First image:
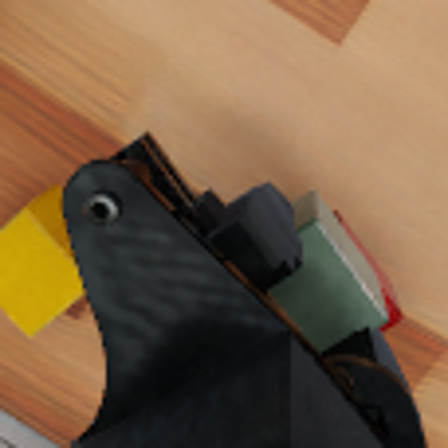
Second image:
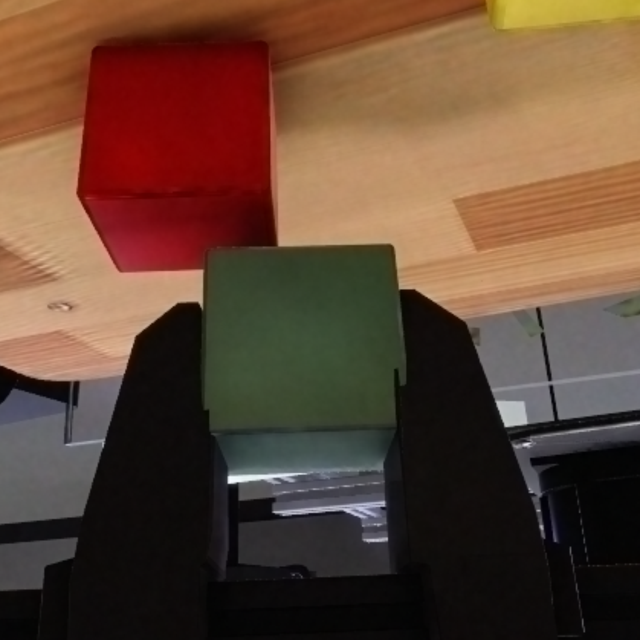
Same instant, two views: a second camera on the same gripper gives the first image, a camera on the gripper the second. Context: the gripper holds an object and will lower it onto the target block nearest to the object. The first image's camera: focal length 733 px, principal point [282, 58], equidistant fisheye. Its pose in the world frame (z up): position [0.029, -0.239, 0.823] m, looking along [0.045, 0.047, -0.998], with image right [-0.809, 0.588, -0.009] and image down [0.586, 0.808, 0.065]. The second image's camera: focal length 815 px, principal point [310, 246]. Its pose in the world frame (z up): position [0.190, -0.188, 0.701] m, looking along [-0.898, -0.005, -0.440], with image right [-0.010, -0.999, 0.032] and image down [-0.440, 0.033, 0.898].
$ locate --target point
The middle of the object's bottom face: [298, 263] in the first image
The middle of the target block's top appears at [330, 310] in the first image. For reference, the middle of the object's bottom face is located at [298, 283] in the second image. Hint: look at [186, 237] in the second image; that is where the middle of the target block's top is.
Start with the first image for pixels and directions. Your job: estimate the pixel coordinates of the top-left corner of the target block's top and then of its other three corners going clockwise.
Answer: [252, 298], [343, 237], [406, 319], [317, 376]

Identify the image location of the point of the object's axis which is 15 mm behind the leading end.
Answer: [298, 284]

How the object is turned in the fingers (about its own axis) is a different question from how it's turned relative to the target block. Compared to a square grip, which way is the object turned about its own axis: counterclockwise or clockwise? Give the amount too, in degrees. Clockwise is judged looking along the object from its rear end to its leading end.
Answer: clockwise, 1 deg

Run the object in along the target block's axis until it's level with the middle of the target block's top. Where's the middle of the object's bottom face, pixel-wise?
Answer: [298, 252]

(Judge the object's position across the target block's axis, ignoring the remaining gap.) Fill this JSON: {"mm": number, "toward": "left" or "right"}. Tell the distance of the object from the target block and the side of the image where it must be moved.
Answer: {"mm": 7.2, "toward": "right"}

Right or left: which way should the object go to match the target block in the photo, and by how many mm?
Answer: Right, 7.2 mm

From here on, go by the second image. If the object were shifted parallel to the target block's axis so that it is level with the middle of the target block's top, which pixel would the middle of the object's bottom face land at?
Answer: [297, 240]

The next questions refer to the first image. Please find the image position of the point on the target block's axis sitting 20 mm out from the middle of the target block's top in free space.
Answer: [334, 341]

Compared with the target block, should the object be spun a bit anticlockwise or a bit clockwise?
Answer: anticlockwise

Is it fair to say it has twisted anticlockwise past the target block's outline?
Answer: No

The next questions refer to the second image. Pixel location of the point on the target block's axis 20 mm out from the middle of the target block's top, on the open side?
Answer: [181, 350]

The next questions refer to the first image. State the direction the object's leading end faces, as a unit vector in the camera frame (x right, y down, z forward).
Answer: [0.02, -0.06, 1.00]

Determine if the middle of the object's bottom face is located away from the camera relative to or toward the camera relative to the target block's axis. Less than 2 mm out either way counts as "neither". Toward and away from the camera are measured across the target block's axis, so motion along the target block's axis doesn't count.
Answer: toward

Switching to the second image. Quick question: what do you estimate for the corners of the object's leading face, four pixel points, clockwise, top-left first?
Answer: [203, 246], [395, 241], [377, 314], [218, 318]

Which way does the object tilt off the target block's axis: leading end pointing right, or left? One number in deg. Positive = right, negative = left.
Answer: 0

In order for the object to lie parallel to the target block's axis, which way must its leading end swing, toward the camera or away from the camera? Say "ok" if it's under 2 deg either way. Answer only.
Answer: ok
